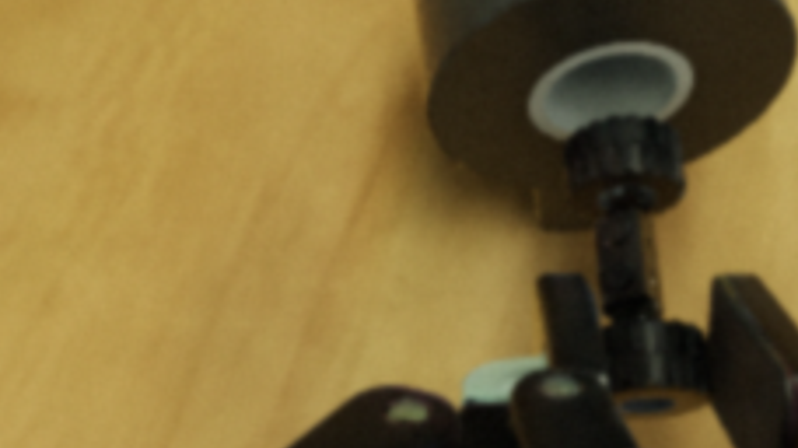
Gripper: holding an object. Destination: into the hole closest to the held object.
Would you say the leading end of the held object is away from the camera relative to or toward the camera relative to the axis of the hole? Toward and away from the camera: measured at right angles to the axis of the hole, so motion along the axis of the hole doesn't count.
away
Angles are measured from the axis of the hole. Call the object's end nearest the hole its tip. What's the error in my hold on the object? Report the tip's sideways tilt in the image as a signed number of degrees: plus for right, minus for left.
6°
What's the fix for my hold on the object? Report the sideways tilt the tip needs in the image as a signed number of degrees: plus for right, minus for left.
-6°
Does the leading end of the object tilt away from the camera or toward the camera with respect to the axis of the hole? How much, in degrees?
2 degrees toward
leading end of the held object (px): (620, 142)
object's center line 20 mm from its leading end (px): (631, 243)
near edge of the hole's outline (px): (601, 56)
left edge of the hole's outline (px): (544, 112)
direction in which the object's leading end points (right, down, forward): [-0.01, -0.91, 0.42]
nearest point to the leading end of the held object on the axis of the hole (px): (616, 123)
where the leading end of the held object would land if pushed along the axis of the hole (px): (614, 115)
